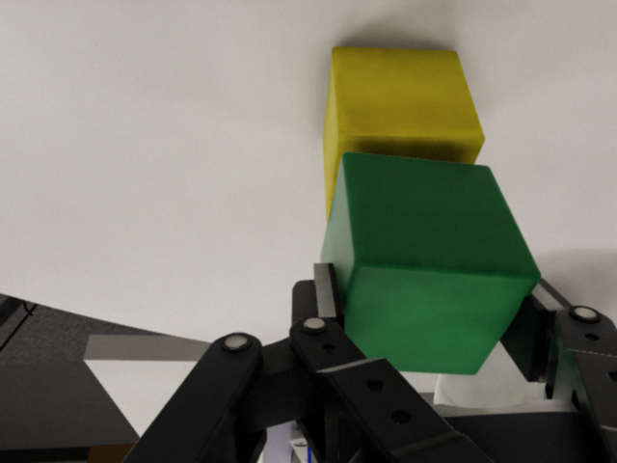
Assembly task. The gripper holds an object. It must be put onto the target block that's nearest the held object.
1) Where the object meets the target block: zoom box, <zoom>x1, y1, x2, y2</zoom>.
<zoom>260, 50, 590, 380</zoom>
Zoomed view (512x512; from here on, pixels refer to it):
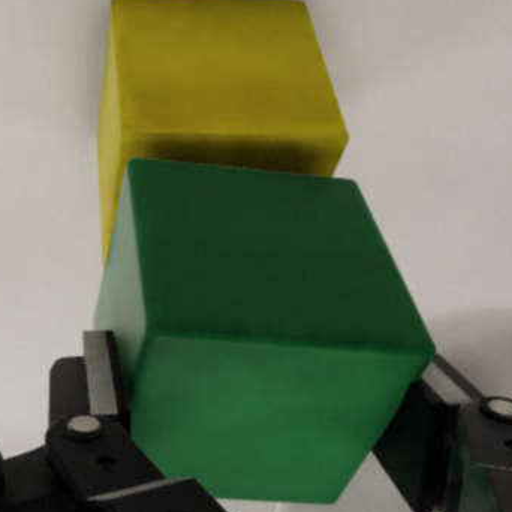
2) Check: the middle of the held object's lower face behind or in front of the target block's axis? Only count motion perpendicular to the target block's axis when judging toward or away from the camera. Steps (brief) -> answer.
Leading end at (214, 253), target block at (215, 213)
Gap along the axis ≈ 9.4 mm
Pushed straight on, it lands at (209, 222)
Its miss has a component of 8.4 px away from the viewer
Scale that way ≈ 2.73 px/mm
Offset = 8.4 / 2.73 = 3.1 mm
=> behind
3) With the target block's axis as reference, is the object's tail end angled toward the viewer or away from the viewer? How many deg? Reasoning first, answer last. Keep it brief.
If it were straight, the object would be seen about 52° from end-on
It's seen about 42° from end-on
Its tail end leans 52 - 42 = 10° toward the viewer, so its leading end points away from the viewer
=> toward, 10°
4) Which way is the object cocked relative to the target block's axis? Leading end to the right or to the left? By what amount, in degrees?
left, 3°
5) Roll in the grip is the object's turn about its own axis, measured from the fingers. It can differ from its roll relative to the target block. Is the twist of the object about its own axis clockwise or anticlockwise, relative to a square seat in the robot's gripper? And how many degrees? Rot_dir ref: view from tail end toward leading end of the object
clockwise, 9°
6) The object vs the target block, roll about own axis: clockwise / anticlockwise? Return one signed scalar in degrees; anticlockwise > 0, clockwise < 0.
-5
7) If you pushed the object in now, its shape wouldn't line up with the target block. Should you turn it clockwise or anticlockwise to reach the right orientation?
Turn it anticlockwise.
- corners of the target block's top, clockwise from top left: (121, 131), (353, 137), (289, 277), (102, 274)
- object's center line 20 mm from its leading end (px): (228, 315)
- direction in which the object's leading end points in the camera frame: [-0.02, -0.68, 0.73]
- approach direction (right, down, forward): [-0.02, -0.80, 0.59]
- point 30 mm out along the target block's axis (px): (232, 319)
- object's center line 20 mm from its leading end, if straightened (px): (225, 326)
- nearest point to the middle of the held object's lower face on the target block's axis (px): (220, 244)
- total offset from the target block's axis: 3.5 mm
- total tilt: 10°
